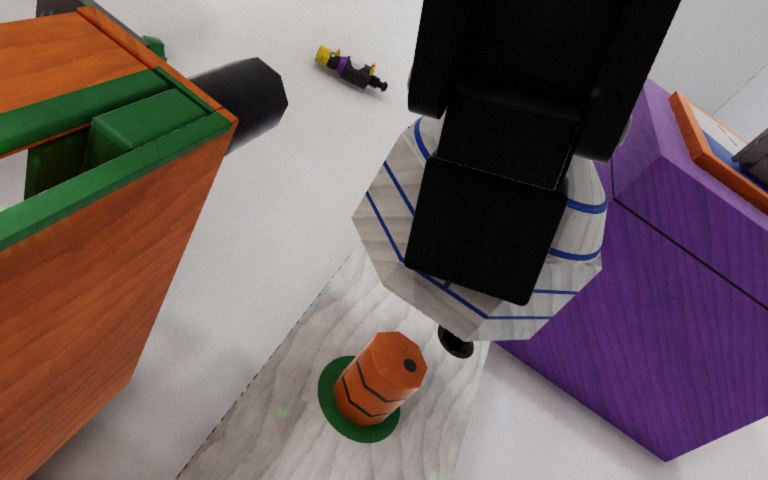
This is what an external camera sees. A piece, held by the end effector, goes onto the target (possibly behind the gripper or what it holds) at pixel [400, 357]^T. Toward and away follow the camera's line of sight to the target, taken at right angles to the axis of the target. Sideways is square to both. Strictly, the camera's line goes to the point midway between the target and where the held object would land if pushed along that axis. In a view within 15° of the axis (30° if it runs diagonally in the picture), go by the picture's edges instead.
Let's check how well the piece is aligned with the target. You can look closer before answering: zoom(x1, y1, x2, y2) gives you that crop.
zoom(220, 120, 580, 480)
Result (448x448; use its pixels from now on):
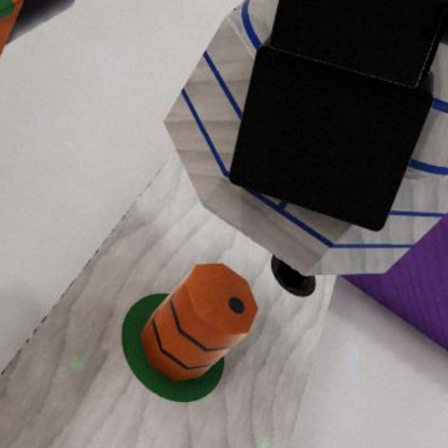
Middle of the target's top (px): [224, 295]
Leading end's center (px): [284, 172]
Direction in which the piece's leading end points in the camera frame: [-0.46, 0.70, 0.54]
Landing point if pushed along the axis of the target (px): [186, 282]
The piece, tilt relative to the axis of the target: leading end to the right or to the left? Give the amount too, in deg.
3 deg right
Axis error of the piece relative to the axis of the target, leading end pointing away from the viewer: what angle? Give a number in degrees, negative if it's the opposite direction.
-4
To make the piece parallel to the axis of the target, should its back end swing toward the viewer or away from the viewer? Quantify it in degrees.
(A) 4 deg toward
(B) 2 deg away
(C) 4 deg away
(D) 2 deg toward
A
